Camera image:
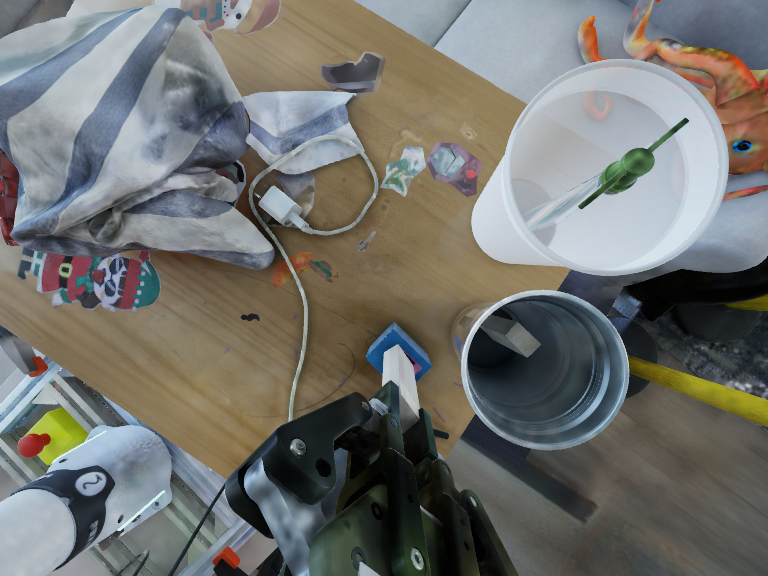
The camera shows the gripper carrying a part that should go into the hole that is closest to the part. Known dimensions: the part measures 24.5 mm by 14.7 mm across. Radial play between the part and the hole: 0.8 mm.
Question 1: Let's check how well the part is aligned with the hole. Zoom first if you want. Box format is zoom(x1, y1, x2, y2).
zoom(350, 310, 480, 440)
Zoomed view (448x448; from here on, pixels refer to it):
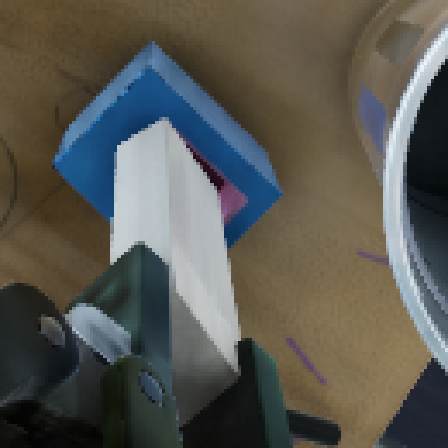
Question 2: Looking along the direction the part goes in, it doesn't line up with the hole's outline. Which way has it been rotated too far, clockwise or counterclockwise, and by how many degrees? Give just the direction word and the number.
clockwise 13
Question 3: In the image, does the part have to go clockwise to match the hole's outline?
No.
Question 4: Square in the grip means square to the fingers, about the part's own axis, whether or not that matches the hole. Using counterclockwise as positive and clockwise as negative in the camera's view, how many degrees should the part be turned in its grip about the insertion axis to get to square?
+12°
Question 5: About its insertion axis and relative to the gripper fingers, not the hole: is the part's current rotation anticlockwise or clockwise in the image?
clockwise
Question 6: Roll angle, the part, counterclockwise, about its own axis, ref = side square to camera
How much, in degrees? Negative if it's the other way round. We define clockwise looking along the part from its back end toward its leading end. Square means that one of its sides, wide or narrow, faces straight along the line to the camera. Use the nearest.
+30
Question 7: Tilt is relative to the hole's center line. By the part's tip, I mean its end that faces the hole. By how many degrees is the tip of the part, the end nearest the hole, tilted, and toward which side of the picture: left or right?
2° to the left
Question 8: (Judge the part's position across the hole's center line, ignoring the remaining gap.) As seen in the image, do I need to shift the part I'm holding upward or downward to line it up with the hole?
downward
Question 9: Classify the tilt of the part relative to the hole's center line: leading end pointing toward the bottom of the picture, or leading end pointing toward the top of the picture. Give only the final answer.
Up
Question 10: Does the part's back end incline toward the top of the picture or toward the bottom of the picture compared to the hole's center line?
Down
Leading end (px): (167, 169)
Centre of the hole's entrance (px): (184, 185)
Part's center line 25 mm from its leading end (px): (170, 219)
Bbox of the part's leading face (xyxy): [115, 115, 218, 221]
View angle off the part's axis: 26°
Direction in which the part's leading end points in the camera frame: [0.02, -0.22, 0.98]
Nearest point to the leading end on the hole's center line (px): (184, 190)
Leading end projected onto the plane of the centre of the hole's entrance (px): (167, 165)
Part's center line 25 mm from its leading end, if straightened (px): (167, 197)
